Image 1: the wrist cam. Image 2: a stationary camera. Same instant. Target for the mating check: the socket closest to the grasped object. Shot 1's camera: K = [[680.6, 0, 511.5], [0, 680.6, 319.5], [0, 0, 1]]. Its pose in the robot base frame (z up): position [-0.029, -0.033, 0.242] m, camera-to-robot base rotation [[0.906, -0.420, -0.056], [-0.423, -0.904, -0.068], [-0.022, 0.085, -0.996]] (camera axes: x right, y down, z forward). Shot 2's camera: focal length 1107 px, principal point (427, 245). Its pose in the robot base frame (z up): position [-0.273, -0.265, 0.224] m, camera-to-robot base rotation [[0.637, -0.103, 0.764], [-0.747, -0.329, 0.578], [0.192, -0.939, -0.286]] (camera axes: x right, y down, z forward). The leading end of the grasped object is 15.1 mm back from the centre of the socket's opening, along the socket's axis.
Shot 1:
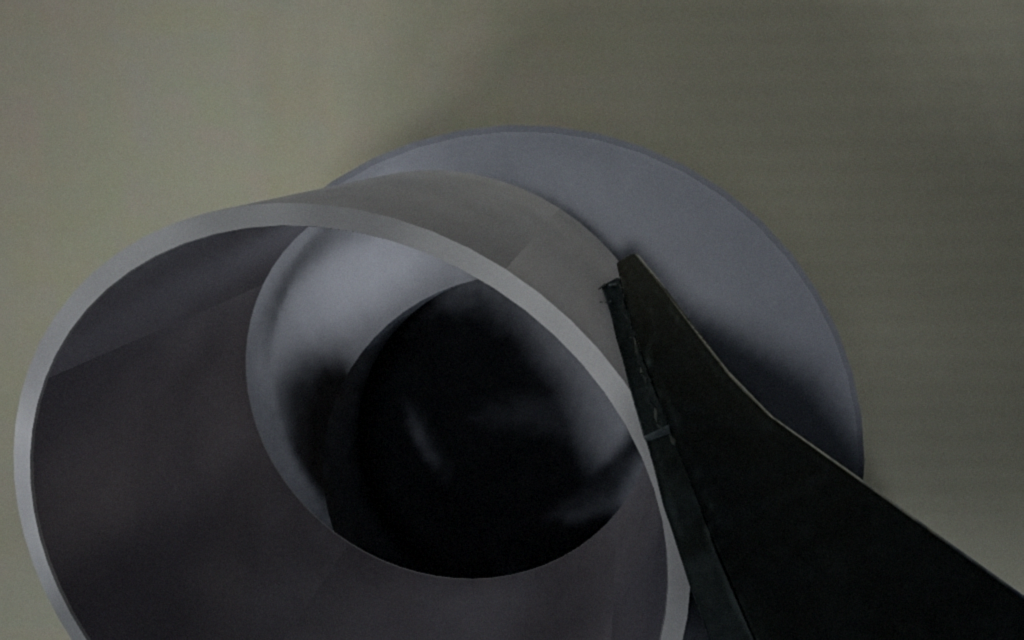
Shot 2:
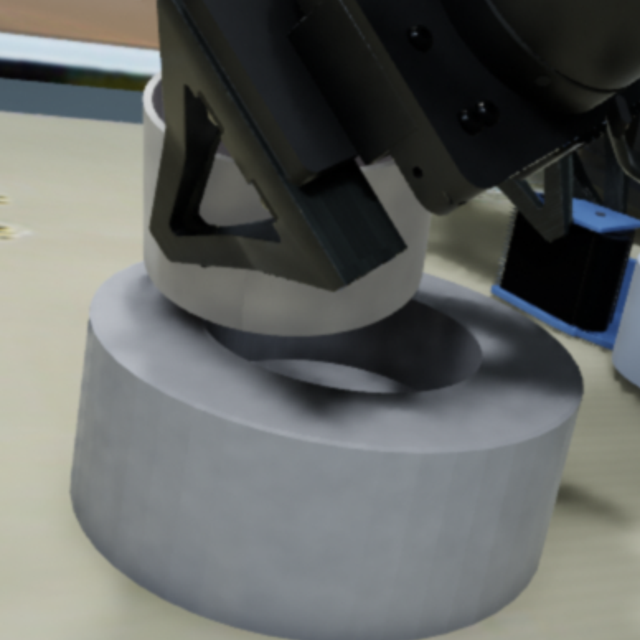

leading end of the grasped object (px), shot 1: (440, 397)
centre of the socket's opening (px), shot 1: (519, 473)
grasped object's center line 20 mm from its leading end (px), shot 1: (405, 447)
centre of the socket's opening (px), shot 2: (343, 328)
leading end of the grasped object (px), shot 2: (285, 254)
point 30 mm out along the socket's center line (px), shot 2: (362, 229)
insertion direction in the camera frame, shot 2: [-0.19, 0.94, 0.29]
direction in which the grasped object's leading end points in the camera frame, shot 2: [-0.13, 0.85, 0.51]
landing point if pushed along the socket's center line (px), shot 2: (277, 302)
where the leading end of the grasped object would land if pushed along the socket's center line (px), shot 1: (450, 382)
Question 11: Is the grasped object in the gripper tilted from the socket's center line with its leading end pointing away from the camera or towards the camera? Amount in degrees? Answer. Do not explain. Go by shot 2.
14° away
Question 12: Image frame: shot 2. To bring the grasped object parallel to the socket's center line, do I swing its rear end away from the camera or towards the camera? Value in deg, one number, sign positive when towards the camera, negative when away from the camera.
-14
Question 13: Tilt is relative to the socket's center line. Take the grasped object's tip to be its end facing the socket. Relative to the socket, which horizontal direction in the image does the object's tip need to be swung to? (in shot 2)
Left
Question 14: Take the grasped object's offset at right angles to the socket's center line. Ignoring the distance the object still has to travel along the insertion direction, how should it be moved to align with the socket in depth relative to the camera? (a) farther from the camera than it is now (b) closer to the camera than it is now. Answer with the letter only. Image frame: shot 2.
b
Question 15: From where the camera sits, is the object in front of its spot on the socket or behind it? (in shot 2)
behind
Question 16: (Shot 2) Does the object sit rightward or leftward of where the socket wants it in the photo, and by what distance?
Leftward, 20 mm
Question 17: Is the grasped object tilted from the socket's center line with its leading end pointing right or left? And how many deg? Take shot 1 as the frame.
9° right
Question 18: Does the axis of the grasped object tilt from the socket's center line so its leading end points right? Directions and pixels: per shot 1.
yes
